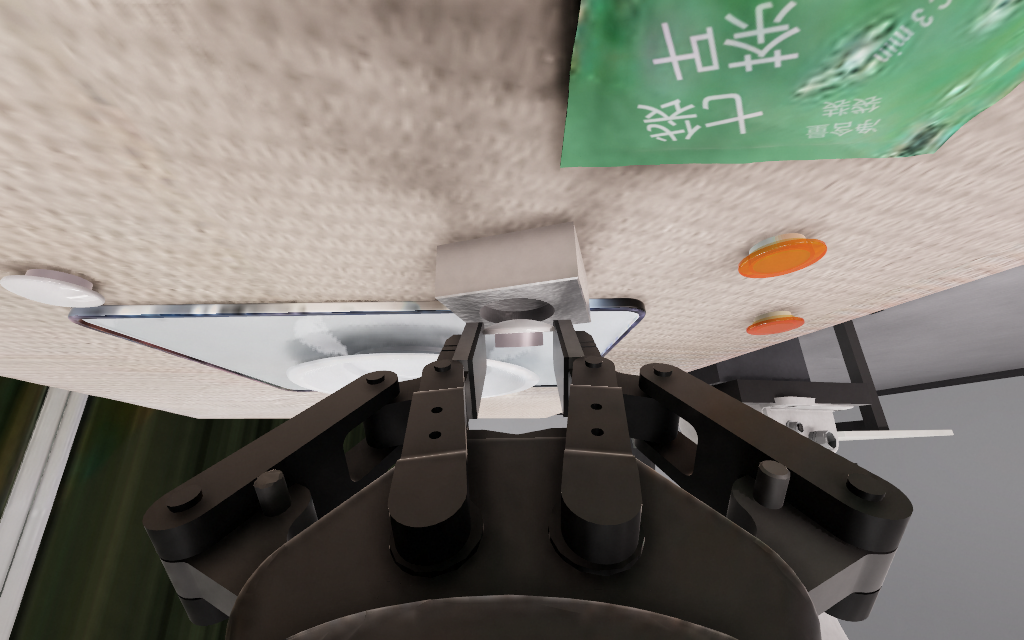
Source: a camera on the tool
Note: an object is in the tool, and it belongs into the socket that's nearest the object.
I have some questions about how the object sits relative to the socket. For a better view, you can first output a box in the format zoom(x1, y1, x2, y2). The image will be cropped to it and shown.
zoom(460, 260, 600, 400)
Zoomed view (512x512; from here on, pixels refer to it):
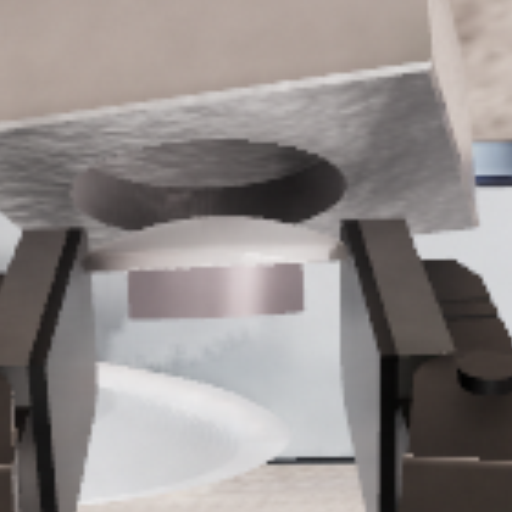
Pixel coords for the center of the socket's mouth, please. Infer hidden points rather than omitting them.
(208, 193)
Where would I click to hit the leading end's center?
(212, 216)
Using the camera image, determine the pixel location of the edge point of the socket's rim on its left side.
(71, 197)
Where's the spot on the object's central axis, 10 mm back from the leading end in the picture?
(216, 308)
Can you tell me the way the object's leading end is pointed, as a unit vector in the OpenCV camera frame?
[-0.05, -1.00, 0.04]
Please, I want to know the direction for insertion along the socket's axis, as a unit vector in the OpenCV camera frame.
[-0.03, -0.94, 0.34]
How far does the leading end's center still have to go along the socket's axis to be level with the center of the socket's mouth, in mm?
3.0 mm
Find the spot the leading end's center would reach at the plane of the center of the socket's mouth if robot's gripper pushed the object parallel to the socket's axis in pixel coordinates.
(211, 191)
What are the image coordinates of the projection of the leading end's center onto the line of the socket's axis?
(209, 218)
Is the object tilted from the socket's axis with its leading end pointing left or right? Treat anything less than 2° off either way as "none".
none
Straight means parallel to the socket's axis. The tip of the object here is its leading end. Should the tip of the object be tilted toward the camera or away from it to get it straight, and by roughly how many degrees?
Away from the camera, 17°
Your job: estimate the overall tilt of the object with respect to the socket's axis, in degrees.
17
